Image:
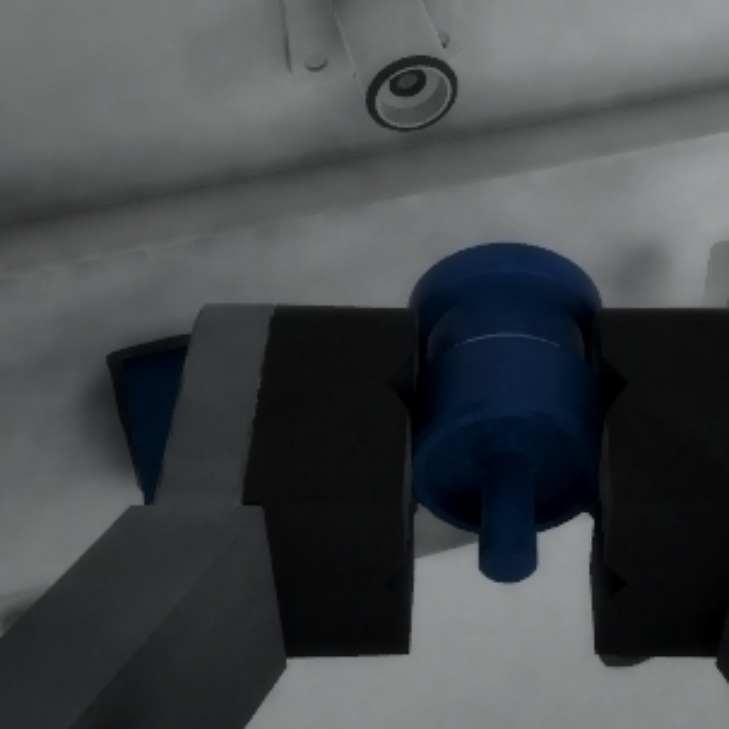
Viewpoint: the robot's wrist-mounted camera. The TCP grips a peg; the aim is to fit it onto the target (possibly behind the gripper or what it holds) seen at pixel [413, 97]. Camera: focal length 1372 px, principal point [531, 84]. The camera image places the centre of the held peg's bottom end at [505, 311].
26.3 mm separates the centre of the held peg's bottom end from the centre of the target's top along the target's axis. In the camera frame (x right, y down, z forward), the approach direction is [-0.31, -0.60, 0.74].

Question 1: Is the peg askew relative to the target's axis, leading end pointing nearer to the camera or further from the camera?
Further
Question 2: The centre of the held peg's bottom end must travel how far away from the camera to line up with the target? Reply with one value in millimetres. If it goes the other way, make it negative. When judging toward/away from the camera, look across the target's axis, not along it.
-0.2
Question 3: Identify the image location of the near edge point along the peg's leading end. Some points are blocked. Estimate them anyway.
[480, 239]
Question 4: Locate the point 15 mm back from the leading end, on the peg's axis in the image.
[506, 472]
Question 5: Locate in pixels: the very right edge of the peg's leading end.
[600, 290]
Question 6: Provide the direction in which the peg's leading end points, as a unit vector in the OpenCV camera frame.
[-0.02, -0.57, 0.82]
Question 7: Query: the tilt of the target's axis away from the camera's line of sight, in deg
41.0
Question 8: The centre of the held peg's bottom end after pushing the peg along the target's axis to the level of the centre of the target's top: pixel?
[417, 97]
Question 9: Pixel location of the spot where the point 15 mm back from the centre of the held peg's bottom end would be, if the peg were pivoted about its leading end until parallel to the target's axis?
[571, 474]
